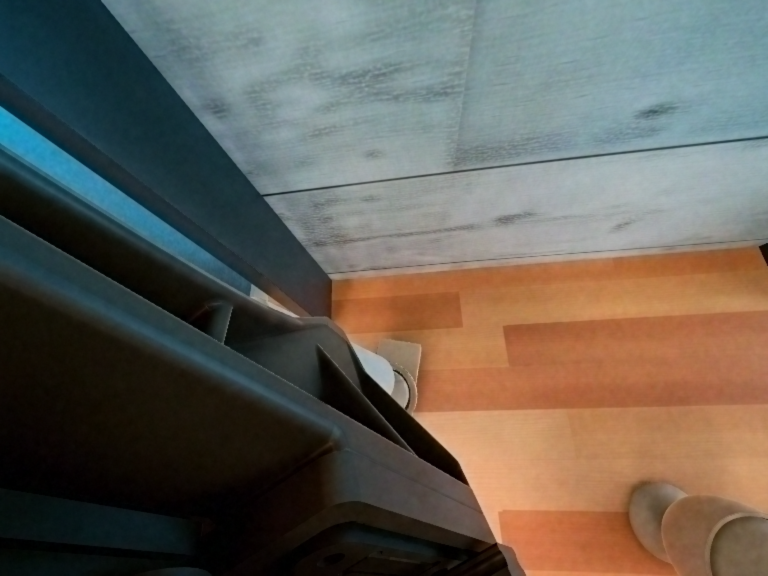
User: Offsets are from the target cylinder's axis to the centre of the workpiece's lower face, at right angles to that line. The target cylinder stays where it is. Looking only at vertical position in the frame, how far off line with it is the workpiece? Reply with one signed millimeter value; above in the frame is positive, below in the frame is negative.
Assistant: +6.9 mm
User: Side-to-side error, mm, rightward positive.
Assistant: -4.7 mm
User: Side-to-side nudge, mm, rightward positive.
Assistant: 4.7 mm
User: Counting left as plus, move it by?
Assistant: -4.7 mm
